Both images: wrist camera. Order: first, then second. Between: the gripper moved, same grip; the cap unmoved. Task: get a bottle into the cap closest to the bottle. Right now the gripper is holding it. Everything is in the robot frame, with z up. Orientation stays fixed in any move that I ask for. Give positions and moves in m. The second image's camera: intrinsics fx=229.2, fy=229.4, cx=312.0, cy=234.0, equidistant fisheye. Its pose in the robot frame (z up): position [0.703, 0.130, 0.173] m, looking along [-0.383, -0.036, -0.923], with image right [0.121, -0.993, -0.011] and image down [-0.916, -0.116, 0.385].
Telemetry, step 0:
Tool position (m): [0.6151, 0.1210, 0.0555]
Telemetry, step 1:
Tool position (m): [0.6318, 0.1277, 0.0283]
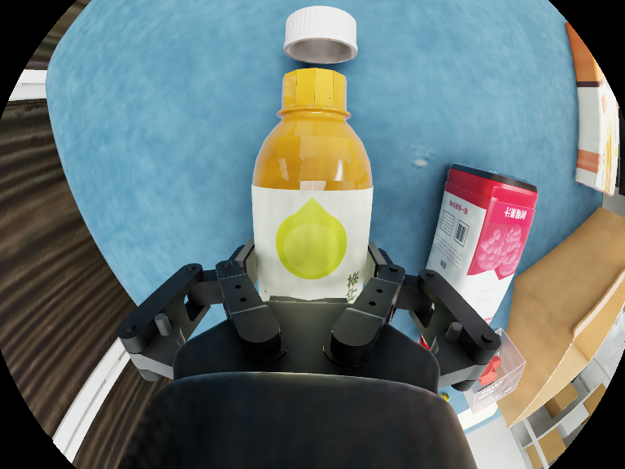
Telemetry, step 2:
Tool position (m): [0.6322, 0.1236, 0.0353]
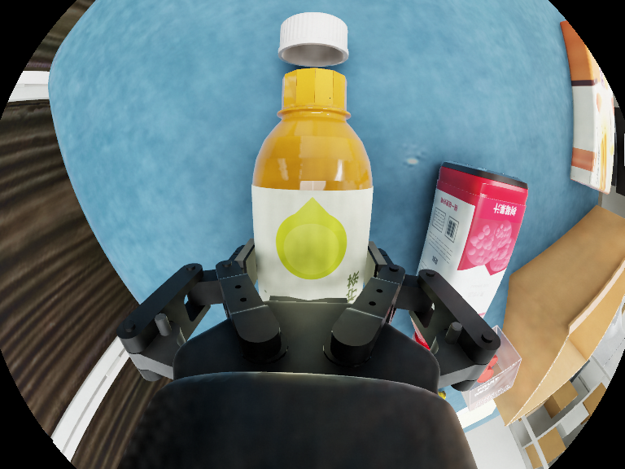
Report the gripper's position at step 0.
[0.6151, 0.1210, 0.0555]

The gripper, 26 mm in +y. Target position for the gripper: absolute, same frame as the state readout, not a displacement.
[0.6322, 0.1496, 0.0353]
